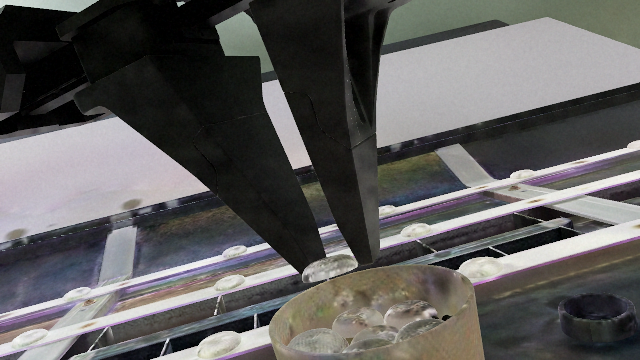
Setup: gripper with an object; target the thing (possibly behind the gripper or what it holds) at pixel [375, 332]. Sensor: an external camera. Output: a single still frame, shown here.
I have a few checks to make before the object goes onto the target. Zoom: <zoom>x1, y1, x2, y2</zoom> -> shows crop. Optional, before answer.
<zoom>240, 180, 420, 360</zoom>
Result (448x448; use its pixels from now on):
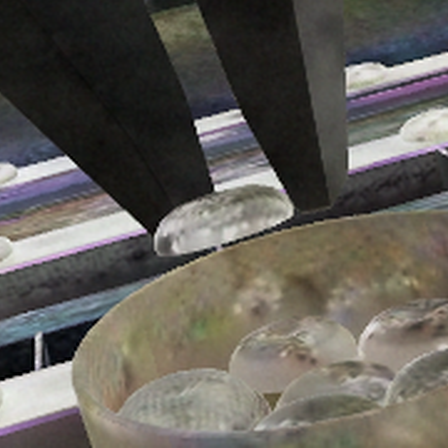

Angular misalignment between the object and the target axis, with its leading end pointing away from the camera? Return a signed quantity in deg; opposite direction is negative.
-11

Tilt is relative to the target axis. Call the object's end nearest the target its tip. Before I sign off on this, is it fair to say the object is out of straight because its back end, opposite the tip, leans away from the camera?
Yes

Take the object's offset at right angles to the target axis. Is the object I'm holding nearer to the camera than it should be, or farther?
It's farther than it should be.

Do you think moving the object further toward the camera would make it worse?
No

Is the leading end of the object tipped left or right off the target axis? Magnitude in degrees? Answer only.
3° right

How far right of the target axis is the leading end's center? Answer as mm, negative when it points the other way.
-8

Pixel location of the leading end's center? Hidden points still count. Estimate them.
(226, 233)

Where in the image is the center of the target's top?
(337, 378)

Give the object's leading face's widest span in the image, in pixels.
146

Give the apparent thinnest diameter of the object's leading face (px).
17

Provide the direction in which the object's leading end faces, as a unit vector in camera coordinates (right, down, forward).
[0.29, 0.95, -0.07]

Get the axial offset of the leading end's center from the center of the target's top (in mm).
18

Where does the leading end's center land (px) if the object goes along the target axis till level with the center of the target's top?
(263, 387)

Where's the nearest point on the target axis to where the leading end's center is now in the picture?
(300, 222)
